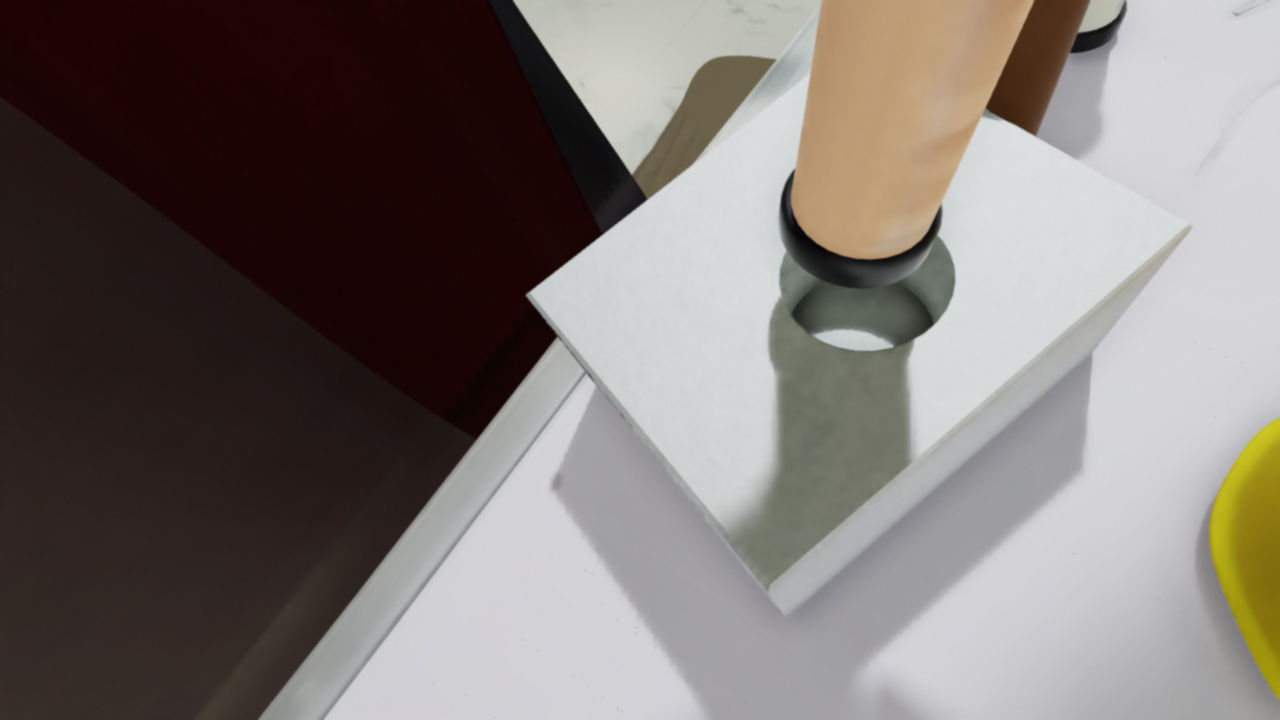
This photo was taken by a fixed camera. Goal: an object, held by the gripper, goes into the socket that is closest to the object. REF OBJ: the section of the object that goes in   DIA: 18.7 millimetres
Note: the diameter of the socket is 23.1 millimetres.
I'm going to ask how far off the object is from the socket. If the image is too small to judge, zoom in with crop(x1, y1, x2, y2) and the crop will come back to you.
crop(640, 0, 1250, 610)
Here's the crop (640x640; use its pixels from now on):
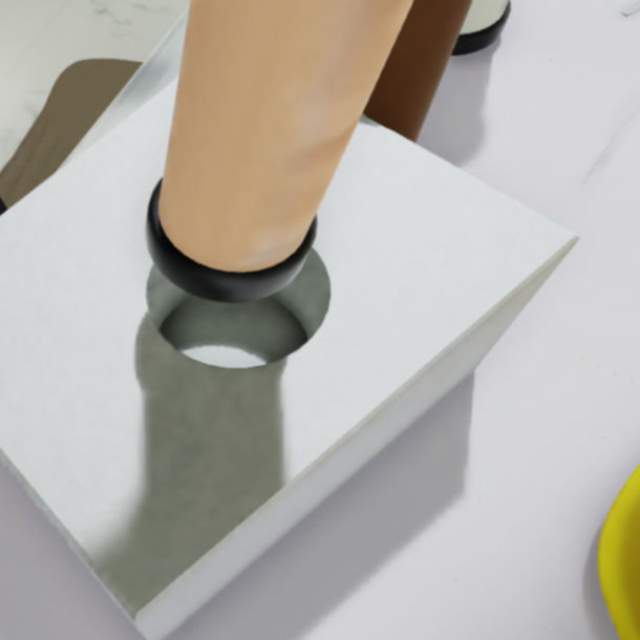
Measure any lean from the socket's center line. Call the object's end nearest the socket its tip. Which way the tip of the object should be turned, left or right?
It should be turned to the right.
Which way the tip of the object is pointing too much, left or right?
It points too much to the left.
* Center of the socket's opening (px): (235, 288)
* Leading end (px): (223, 238)
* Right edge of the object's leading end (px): (306, 247)
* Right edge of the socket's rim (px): (331, 291)
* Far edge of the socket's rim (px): (239, 217)
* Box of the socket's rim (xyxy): [146, 217, 331, 367]
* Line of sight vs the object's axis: 38°
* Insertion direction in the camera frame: [0.25, 0.42, 0.87]
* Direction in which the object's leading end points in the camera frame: [0.07, 0.43, 0.90]
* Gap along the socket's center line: 11 mm
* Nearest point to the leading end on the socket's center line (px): (239, 236)
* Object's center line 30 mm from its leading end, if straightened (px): (236, 14)
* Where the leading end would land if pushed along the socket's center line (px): (221, 290)
